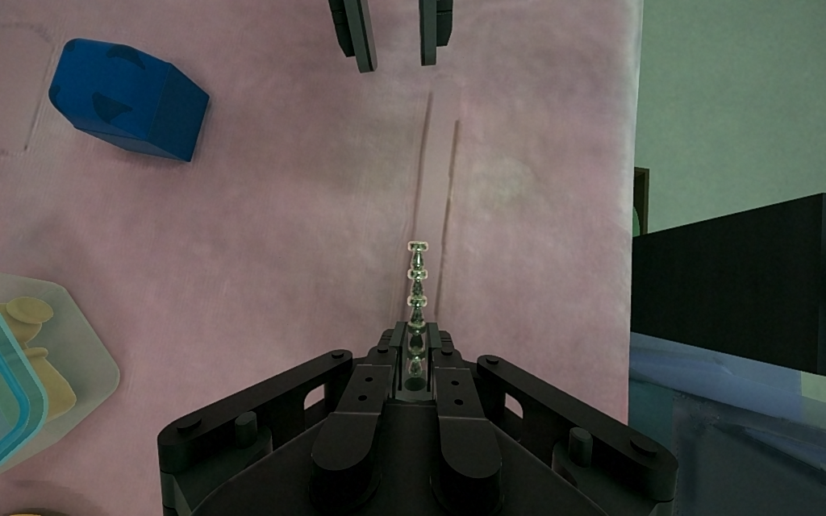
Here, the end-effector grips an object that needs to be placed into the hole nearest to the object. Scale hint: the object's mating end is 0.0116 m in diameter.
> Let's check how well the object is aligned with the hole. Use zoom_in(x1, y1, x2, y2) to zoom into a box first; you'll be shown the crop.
zoom_in(370, 300, 470, 400)
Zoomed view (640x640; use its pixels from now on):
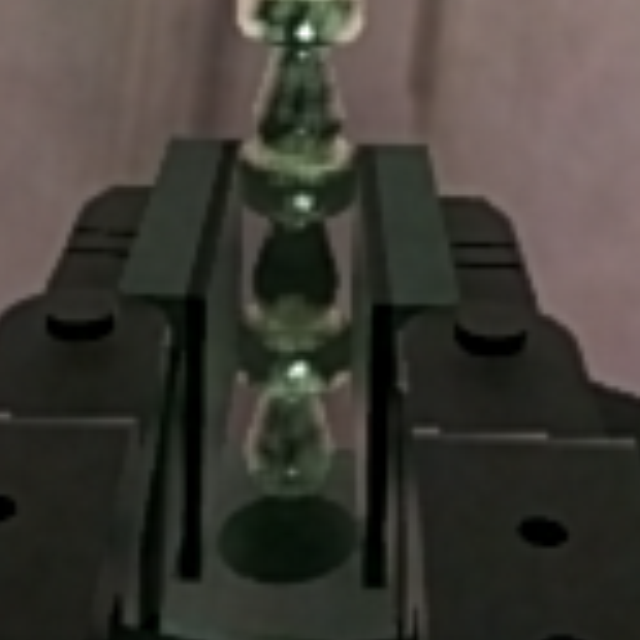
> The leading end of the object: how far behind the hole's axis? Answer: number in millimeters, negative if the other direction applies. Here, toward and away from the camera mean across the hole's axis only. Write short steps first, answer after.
Leading end at [288, 481], hole at [287, 536]
Gap along the axis ≈ 2.2 mm
Pushed straight in, it lands at [290, 502]
Its miss has a component of 34.3 px away from the viewer
Scale that way ≈ 6.81 px/mm
Offset = 34.3 / 6.81 = 5.0 mm
So: 5.0
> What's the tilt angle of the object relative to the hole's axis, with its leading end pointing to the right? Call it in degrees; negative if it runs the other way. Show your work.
Leading end at [288, 481]
30 mm back along its center line: [294, 176]
If it were straight, that would be at [264, 183]
The difference has a component of 30.4 px to the right
At about 10.81 px/mm, that's 30.4 / 10.81 = 2.8 mm
Its rear end leans asin(2.8 / 30) = 5° that way, so its leading end points to the left
So: -5
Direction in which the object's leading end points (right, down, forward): [-0.02, 0.99, 0.10]
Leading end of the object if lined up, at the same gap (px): [285, 515]
